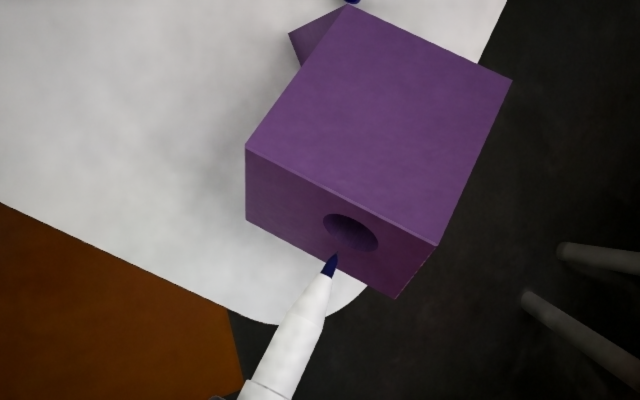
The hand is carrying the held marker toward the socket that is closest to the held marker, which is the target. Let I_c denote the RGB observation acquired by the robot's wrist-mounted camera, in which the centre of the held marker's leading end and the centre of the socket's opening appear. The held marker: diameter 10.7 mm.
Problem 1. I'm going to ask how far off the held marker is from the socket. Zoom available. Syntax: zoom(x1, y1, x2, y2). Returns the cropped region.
zoom(210, 80, 530, 400)
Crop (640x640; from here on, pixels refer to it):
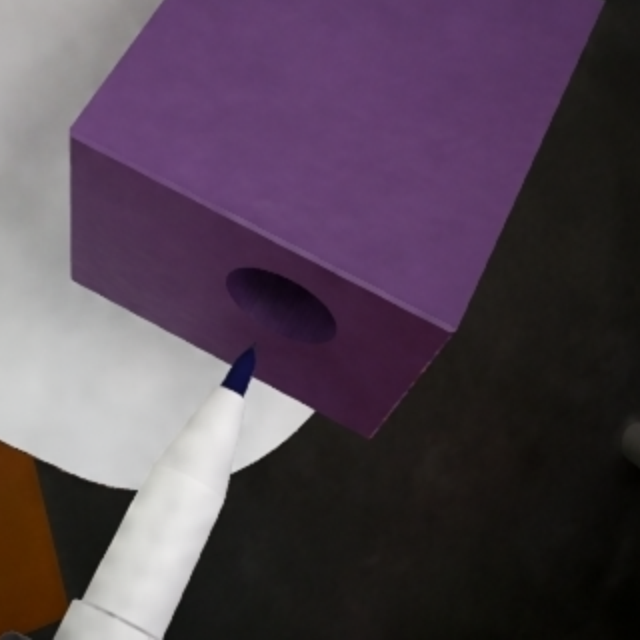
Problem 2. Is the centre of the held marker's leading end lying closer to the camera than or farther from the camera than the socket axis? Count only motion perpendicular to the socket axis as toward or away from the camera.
Closer
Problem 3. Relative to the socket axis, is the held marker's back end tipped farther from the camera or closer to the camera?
Farther
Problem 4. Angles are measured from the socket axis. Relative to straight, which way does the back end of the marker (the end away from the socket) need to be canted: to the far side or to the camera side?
Camera side
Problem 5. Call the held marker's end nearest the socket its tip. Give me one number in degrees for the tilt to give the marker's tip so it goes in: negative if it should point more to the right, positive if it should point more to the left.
-3°
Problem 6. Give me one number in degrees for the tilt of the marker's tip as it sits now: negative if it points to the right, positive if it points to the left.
+3°
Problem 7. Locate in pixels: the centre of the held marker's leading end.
(256, 340)
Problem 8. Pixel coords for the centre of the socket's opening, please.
(280, 306)
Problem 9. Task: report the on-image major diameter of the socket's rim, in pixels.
123
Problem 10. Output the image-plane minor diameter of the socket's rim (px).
54
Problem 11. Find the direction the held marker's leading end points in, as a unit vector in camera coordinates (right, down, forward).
[0.43, -0.82, 0.38]
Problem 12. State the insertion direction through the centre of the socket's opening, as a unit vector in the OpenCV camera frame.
[0.46, -0.76, 0.46]
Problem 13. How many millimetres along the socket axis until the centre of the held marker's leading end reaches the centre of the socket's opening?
6.6 mm
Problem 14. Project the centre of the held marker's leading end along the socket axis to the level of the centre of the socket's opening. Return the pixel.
(281, 295)
